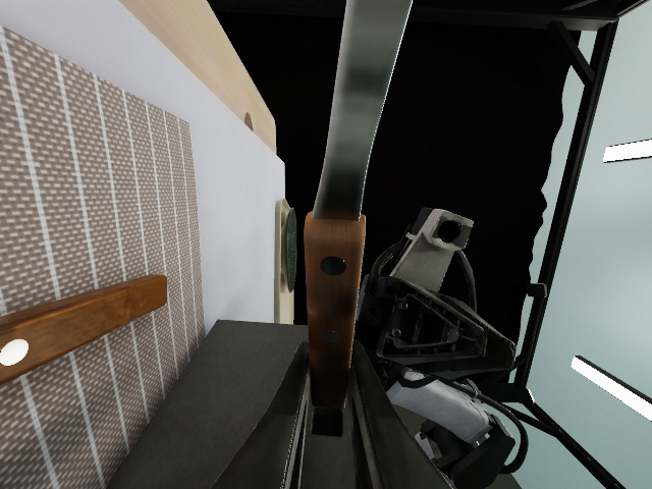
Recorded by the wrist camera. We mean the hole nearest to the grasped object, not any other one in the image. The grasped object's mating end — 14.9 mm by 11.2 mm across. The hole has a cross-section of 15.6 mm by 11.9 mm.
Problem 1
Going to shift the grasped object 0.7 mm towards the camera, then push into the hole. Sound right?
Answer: Not yet. Swing the grasped object's tail end 12° away from the camera, pivoting on its leading end. Roll it 2° counterclockwise, as seen from its tail end. Then make that move, and guide it straight in.
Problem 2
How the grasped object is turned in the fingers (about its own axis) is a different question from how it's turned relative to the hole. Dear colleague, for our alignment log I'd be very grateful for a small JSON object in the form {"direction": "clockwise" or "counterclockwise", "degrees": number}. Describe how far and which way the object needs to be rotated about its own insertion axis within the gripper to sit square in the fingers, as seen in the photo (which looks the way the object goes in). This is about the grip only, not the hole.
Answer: {"direction": "counterclockwise", "degrees": 5}
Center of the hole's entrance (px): [327, 421]
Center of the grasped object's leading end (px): [328, 396]
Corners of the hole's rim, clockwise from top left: [312, 407], [342, 409], [343, 437], [309, 434]
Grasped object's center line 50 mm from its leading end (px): [332, 338]
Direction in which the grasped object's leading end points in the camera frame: [-0.02, 0.78, 0.62]
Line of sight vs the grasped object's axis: 19°
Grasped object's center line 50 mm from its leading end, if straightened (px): [333, 312]
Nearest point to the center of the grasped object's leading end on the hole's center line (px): [328, 397]
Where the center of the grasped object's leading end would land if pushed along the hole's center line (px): [327, 419]
